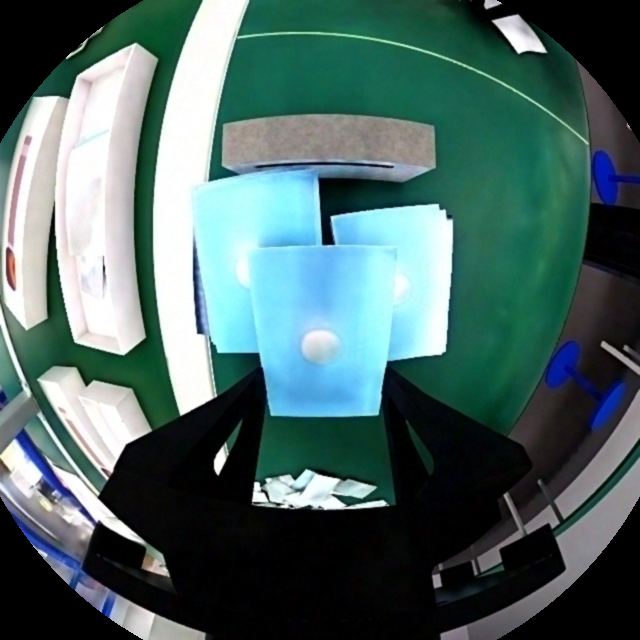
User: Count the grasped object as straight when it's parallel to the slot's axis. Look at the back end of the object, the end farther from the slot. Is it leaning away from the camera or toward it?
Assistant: Away
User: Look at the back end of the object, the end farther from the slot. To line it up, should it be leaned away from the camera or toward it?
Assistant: Toward it
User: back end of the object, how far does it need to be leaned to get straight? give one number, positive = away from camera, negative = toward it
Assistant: -2°
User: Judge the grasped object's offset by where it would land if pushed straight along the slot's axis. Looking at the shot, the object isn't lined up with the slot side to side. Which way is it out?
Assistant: Left
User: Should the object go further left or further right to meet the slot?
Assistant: right
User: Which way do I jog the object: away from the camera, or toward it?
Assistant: away
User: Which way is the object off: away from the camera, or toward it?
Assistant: toward
